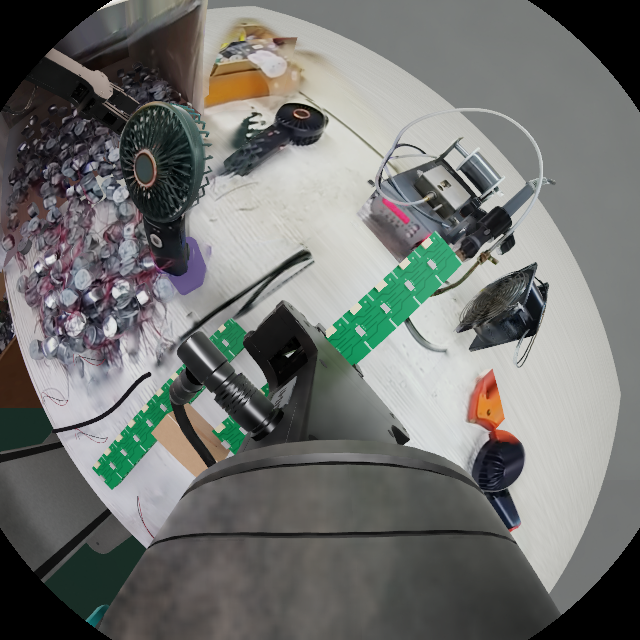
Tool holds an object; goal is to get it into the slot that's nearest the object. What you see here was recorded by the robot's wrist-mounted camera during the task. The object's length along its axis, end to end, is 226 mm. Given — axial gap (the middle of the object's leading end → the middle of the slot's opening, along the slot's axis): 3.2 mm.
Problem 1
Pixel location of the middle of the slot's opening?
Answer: x=199, y=432

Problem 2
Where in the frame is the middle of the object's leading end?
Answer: x=224, y=445

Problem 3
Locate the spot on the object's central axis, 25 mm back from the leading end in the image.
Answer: x=244, y=429

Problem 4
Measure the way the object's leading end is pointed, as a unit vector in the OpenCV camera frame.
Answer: [-0.74, 0.67, 0.08]

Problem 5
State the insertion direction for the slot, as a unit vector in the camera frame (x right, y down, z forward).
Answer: [-0.68, 0.72, -0.14]

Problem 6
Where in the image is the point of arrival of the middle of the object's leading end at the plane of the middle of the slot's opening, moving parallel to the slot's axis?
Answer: x=222, y=448

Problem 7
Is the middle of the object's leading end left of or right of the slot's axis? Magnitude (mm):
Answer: 21.0 mm right

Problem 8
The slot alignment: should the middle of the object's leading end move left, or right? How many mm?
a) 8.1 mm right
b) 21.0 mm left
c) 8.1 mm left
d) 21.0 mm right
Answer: b

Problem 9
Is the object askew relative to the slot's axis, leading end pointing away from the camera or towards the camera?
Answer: away

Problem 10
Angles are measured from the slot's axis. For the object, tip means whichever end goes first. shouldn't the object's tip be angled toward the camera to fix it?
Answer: yes

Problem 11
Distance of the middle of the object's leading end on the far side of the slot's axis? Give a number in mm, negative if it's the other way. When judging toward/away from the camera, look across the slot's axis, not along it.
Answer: 7.8

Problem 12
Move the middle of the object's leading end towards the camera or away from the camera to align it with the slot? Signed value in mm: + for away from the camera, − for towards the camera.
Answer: -7.8
